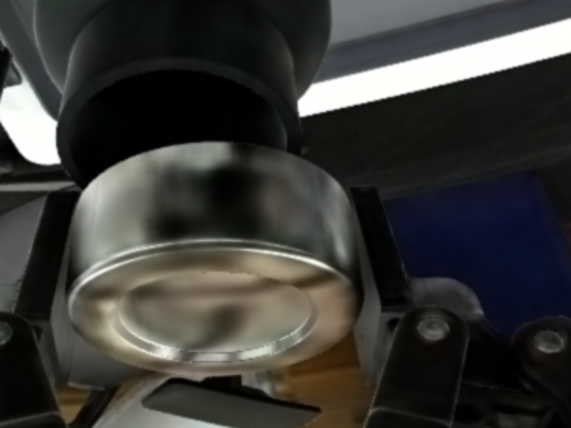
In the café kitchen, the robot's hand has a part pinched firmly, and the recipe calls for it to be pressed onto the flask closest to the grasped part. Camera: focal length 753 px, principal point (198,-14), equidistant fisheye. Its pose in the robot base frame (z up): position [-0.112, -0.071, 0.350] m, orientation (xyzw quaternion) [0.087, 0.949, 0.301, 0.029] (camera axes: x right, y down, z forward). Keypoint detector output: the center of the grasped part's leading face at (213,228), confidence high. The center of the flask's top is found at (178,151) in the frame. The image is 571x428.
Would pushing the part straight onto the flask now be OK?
Not yet. Tilt the part's tail end 3 deg towards the camera, pivoting on its leading end. Shift the part 7.0 mm left and 15.5 mm towards the camera. Then push it straight on.
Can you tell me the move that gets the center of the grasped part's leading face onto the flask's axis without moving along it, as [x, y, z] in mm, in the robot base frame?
[4.0, -16.5, 0.0]
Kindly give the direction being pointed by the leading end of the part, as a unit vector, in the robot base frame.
[-0.01, -0.05, -1.00]
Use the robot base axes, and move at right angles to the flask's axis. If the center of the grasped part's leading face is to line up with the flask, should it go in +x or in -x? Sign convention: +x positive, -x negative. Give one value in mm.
+4.0
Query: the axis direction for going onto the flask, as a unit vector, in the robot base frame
[0.00, 0.00, -1.00]
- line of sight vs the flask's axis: 48 deg
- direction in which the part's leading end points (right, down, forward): [0.00, -0.62, 0.79]
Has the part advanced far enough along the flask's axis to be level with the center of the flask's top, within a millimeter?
no
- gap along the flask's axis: 7.4 mm
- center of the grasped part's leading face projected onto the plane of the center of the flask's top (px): (212,200)
